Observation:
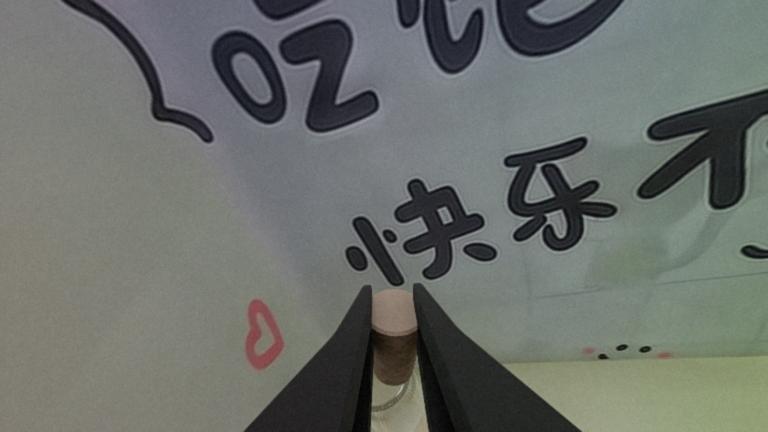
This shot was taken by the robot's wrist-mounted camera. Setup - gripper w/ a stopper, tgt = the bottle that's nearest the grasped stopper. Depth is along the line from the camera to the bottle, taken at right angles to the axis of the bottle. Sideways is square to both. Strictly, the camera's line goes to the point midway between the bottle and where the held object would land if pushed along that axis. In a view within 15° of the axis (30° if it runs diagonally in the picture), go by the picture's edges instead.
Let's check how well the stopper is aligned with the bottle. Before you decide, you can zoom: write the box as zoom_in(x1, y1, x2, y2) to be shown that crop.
zoom_in(320, 280, 460, 420)
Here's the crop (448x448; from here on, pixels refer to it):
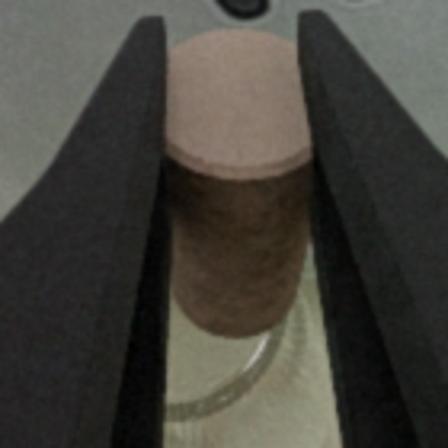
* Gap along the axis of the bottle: 2.5 mm
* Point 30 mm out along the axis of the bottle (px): (108, 172)
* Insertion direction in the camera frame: [0.29, 0.79, 0.54]

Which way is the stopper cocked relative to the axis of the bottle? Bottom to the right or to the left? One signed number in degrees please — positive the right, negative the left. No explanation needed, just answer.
-18

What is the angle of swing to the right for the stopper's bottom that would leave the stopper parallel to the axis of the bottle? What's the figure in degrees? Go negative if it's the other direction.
18
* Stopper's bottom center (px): (234, 280)
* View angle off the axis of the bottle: 32°
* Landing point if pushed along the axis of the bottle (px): (239, 289)
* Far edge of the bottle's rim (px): (152, 237)
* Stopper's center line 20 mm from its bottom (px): (237, 173)
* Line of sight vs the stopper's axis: 35°
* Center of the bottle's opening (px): (186, 300)
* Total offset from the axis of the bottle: 7.4 mm
